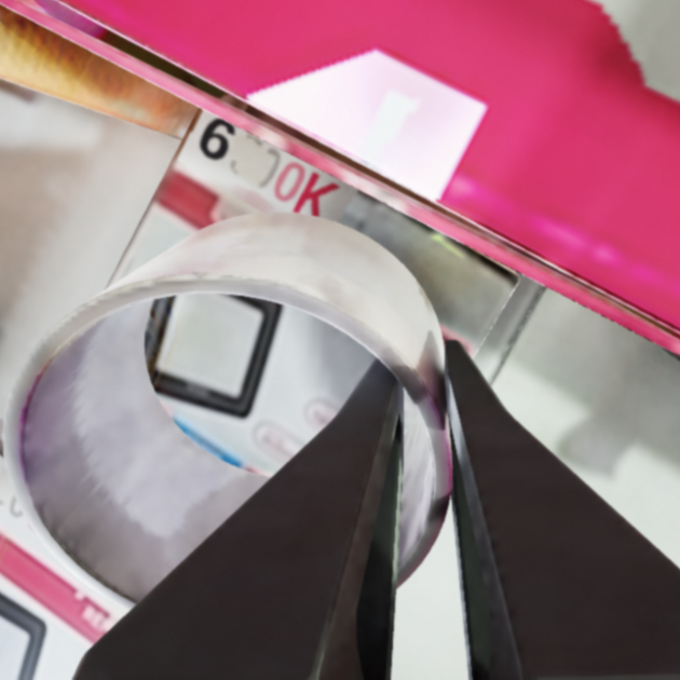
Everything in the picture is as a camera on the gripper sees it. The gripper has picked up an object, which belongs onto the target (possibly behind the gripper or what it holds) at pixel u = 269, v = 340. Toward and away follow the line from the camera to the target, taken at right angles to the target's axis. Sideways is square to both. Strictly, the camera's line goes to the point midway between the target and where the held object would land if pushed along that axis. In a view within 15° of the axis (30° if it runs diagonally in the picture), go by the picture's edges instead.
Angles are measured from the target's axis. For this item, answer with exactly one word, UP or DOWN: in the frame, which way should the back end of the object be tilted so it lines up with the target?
UP
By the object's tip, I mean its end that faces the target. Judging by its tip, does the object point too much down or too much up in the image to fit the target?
up
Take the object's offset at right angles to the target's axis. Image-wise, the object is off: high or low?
Low
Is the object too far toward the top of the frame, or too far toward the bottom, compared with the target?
Too far toward the bottom
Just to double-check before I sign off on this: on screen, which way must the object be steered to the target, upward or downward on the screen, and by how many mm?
Upward, 7.6 mm
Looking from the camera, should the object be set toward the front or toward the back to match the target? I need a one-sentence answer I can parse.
It should be set toward the back.
